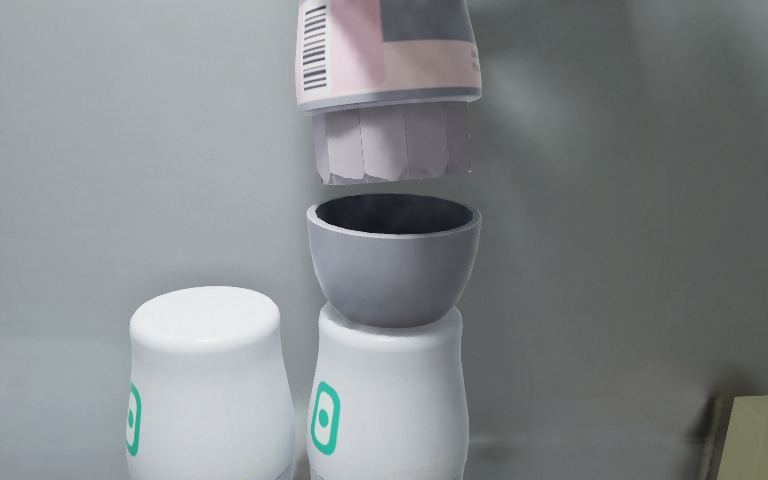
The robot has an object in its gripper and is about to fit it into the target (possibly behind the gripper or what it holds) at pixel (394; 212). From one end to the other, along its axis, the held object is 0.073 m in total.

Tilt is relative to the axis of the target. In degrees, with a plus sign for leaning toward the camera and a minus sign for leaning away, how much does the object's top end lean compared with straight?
-10°

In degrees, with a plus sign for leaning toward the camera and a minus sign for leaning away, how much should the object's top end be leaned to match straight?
+10°

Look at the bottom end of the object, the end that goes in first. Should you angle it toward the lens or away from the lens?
away

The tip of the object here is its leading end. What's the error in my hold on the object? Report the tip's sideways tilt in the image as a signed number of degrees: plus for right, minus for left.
6°
